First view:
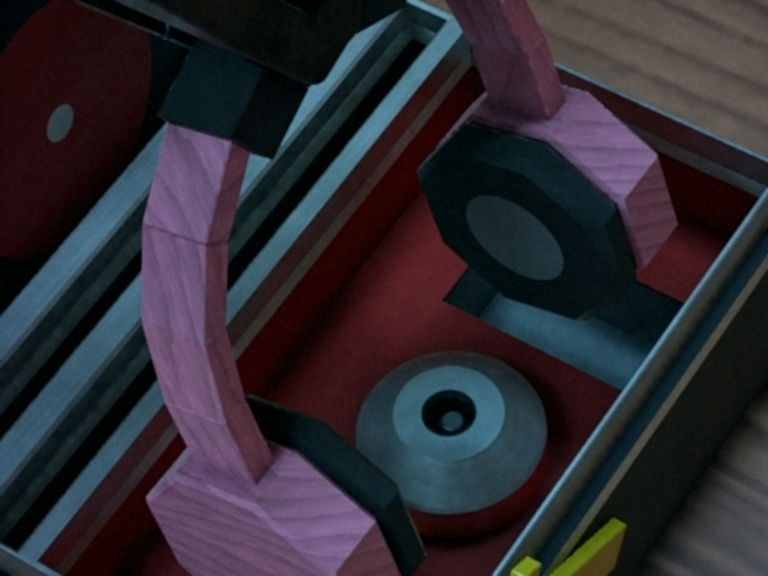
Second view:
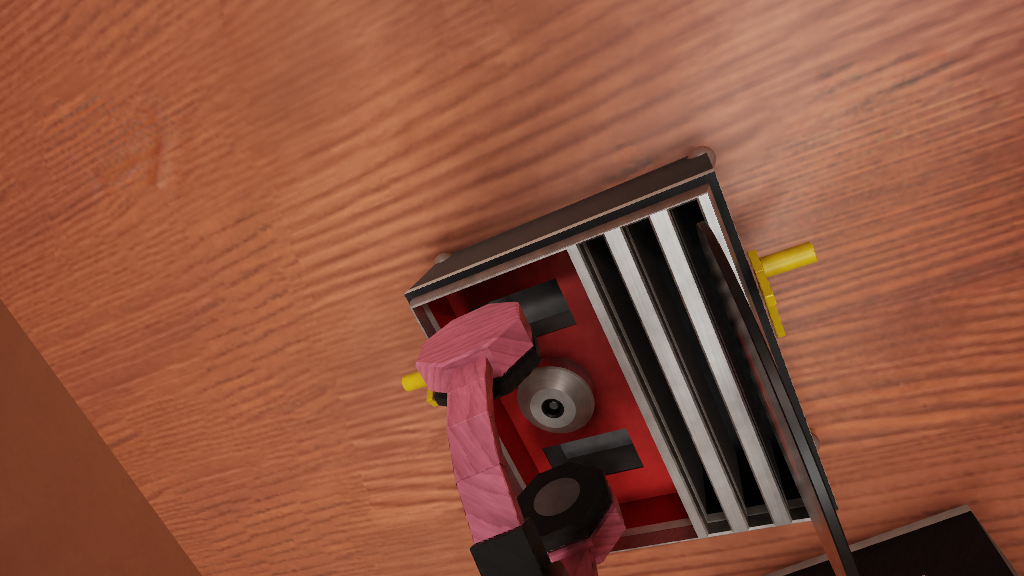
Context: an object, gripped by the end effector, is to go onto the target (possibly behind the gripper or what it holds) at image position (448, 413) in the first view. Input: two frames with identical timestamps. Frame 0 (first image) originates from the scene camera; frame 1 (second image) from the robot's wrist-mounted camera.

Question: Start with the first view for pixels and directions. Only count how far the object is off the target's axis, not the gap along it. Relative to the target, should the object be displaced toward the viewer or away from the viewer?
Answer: Away from the viewer
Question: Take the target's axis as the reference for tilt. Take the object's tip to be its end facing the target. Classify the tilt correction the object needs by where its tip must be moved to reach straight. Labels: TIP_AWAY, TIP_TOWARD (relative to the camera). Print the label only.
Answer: TIP_AWAY
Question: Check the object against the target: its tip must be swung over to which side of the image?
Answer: Left
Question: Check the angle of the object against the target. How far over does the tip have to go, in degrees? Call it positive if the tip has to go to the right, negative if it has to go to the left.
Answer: -11°
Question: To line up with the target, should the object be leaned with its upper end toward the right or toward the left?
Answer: Its upper end should be leaned toward the right.
